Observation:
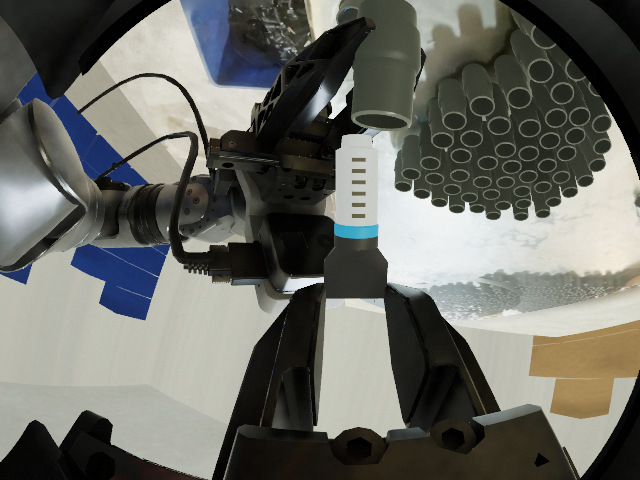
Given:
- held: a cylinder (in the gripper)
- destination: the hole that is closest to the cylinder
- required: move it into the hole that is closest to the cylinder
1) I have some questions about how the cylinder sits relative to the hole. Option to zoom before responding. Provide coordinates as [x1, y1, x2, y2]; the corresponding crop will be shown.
[280, 50, 500, 270]
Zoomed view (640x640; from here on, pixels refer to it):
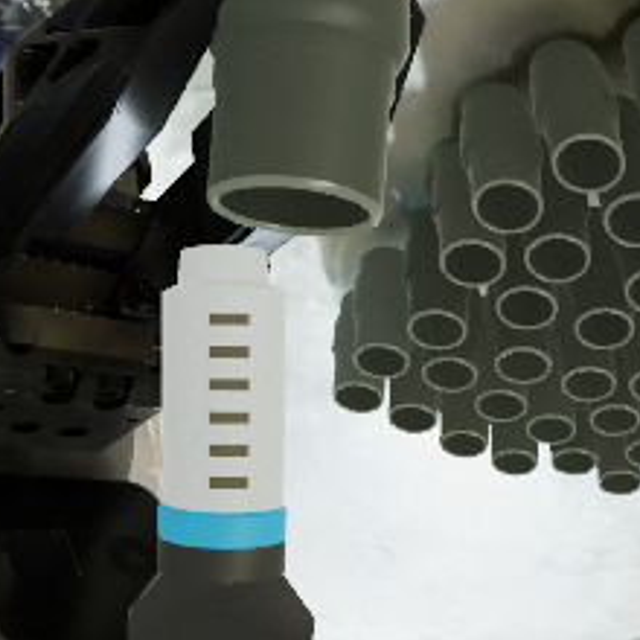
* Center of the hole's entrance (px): (293, 212)
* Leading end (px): (223, 251)
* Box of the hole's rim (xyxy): [217, 187, 371, 234]
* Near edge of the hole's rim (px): (299, 189)
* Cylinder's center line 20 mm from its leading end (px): (224, 419)
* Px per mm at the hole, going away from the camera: 2.4
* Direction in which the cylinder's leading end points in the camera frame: [-0.01, -0.98, -0.22]
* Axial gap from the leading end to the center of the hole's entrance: 6 mm
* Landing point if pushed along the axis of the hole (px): (227, 205)
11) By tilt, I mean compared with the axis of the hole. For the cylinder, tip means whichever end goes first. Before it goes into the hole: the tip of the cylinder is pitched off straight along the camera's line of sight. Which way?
Toward the lens
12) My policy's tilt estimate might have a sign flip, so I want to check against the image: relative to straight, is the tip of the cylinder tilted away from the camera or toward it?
The tip is tilted toward the camera.
